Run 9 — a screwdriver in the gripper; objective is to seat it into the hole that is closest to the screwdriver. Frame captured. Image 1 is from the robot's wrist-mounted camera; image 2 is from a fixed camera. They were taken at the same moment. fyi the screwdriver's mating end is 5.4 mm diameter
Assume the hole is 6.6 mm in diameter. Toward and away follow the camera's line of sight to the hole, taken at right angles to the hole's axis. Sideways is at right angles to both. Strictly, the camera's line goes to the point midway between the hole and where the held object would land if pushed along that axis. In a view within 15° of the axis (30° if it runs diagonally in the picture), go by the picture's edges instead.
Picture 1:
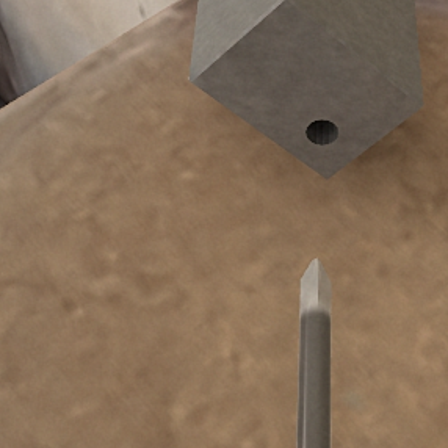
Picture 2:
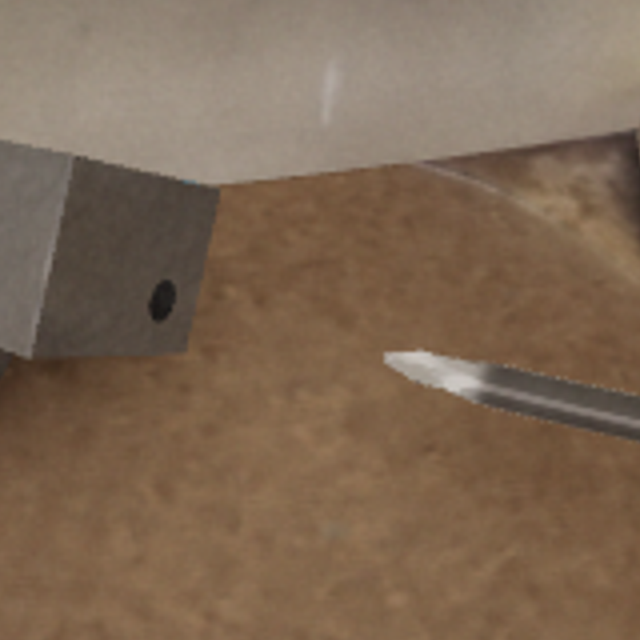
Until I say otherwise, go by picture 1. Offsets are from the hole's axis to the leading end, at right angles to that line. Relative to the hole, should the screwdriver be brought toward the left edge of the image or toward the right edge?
It should be brought toward the right edge.
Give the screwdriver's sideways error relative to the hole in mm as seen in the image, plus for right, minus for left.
-1.0 mm
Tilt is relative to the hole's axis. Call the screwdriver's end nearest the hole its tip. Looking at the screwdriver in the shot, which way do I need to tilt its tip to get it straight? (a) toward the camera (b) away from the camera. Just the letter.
b
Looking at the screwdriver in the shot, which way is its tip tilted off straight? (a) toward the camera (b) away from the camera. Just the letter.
a
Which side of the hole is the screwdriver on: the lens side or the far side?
the lens side
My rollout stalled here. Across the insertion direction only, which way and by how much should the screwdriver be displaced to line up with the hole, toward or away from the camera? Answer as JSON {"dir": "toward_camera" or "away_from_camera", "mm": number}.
{"dir": "away_from_camera", "mm": 1.8}
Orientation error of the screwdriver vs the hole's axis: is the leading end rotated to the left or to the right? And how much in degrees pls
0°
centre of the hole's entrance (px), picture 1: [322, 132]
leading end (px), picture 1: [316, 260]
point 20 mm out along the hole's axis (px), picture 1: [322, 202]
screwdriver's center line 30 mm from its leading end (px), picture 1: [314, 398]
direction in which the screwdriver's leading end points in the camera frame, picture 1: [-0.01, -0.71, 0.71]
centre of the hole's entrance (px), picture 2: [162, 301]
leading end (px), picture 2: [385, 357]
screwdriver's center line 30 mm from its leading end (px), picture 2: [611, 412]
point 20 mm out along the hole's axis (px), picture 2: [279, 333]
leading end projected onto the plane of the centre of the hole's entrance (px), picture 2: [156, 297]
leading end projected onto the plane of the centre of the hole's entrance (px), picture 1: [317, 125]
